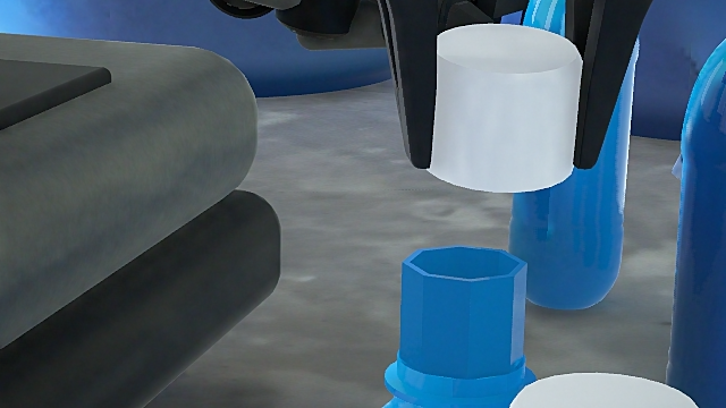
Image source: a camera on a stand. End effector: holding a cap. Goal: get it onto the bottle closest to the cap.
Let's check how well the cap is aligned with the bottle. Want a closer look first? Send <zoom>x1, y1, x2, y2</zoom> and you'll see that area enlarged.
<zoom>320, 30, 650, 360</zoom>
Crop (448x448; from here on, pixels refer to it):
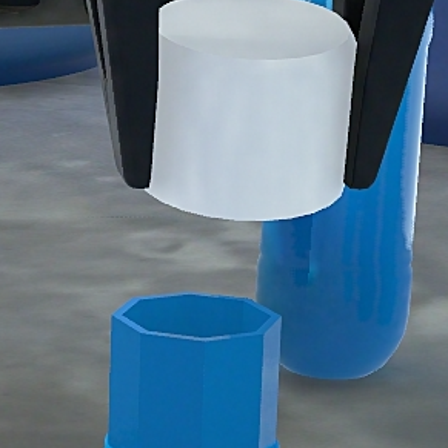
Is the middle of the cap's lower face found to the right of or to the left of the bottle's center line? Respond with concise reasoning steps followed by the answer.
Lower end at [240, 177], bottle at [196, 315]
Gap along the axis ≈ 21.5 mm
Pushed straight on, it lands at [234, 316]
Its miss has a component of 37.7 px to the right
Scale that way ≈ 6.67 px/mm
Offset = 37.7 / 6.67 = 5.7 mm
So: right
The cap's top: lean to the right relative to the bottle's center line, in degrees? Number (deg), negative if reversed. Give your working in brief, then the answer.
Lower end at [240, 177]
20 mm back along its center line: [249, 50]
If it were straight, that would be at [245, 44]
The difference has a component of 3.6 px to the right
At about 6.92 px/mm, that's 3.6 / 6.92 = 0.5 mm
Its top leans asin(0.5 / 20) = 1° that way, so its lower end points to the left
So: +1
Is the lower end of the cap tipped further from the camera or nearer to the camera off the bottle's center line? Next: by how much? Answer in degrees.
further, 10 degrees
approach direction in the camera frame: [-0.02, 0.97, 0.26]
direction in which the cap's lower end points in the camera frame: [-0.03, 0.91, 0.42]
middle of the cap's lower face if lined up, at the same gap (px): [201, 176]
